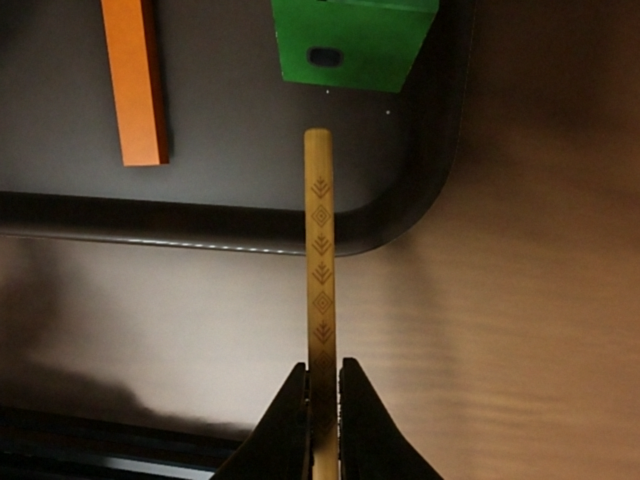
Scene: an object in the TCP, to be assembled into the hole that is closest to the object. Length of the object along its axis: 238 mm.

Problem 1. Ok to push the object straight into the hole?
No. Swing the object's back end 7° left, pivoting on its leading end. Shift the object 3 mm closer to the camera. Then push it straight in.
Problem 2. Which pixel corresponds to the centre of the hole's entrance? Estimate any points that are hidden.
[325, 57]
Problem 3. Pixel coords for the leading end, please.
[318, 131]
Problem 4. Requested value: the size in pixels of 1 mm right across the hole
4.0
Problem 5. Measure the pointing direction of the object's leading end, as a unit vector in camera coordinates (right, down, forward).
[-0.02, -1.00, 0.09]
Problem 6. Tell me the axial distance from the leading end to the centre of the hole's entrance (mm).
18 mm
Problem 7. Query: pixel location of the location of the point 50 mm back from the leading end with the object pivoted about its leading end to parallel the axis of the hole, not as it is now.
[296, 329]
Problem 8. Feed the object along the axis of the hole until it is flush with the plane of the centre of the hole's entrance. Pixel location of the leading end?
[325, 63]
